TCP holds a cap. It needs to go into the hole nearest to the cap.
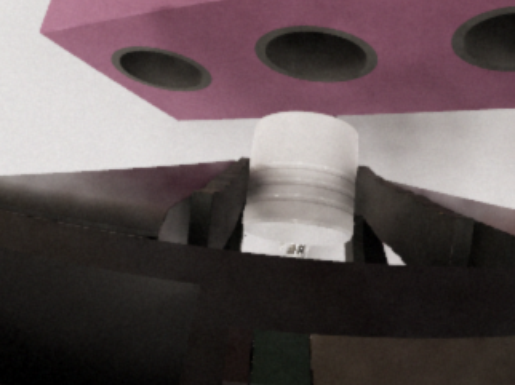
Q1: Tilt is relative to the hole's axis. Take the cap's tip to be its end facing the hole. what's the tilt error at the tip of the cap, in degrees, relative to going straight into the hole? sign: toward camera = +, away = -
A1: -5°

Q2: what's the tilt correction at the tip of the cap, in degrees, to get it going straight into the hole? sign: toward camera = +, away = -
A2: +5°

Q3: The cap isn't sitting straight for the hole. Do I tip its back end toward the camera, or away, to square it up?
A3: Away
